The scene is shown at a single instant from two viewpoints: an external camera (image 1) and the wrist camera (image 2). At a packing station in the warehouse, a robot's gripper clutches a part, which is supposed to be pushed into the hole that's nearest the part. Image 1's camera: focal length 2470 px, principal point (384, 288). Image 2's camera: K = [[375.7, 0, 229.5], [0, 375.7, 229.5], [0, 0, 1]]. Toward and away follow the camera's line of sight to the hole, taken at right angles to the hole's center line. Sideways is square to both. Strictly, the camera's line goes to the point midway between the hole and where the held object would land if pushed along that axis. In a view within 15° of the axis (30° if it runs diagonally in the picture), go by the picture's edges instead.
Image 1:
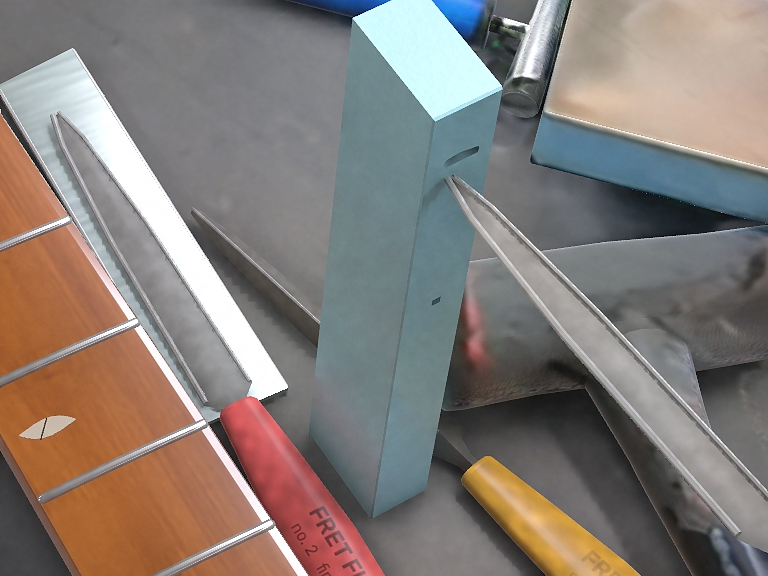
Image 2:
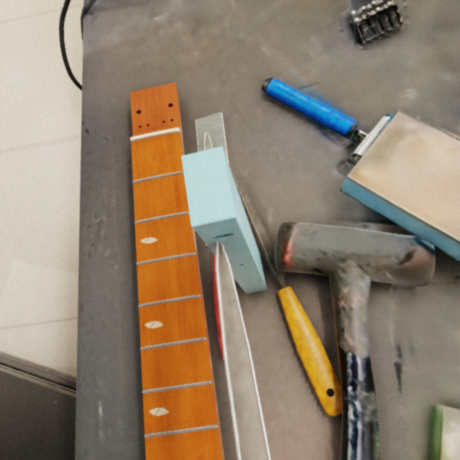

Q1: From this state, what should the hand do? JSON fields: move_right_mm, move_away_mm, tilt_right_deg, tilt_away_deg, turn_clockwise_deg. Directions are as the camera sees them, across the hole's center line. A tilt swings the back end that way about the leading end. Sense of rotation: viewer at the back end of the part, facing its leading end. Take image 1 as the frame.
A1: {"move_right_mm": 4.6, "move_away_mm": -3.0, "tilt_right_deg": -3, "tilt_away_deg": 5, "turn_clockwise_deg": 0}
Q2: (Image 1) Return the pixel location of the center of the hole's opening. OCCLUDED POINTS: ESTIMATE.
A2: (461, 155)
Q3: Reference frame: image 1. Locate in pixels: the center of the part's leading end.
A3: (449, 177)
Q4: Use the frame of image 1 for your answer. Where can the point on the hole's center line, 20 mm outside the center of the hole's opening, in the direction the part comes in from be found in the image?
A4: (519, 228)
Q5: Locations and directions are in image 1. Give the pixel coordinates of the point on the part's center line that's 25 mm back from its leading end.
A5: (523, 259)
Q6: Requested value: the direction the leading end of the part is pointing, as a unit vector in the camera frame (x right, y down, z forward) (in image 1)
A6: [-0.56, -0.66, 0.51]
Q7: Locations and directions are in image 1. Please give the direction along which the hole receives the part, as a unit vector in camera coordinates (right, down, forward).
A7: [-0.55, -0.72, 0.42]
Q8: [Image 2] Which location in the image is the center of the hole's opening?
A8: (223, 235)
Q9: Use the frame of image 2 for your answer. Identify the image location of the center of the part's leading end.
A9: (218, 241)
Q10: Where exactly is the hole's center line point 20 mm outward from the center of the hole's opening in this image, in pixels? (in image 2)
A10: (231, 286)
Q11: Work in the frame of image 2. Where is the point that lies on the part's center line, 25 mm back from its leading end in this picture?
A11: (228, 302)
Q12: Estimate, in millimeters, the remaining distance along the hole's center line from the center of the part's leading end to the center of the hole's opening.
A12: 0.5 mm
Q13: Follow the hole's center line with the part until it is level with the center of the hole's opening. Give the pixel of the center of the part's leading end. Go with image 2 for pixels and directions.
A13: (218, 240)
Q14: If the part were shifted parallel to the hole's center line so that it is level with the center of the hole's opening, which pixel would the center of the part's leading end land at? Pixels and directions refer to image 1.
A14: (447, 175)
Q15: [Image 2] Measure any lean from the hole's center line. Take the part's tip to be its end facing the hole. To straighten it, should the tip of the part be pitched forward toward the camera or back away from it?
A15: The tip should be pitched forward toward the camera.
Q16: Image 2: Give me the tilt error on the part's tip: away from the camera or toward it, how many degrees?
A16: Away from the camera, 6°
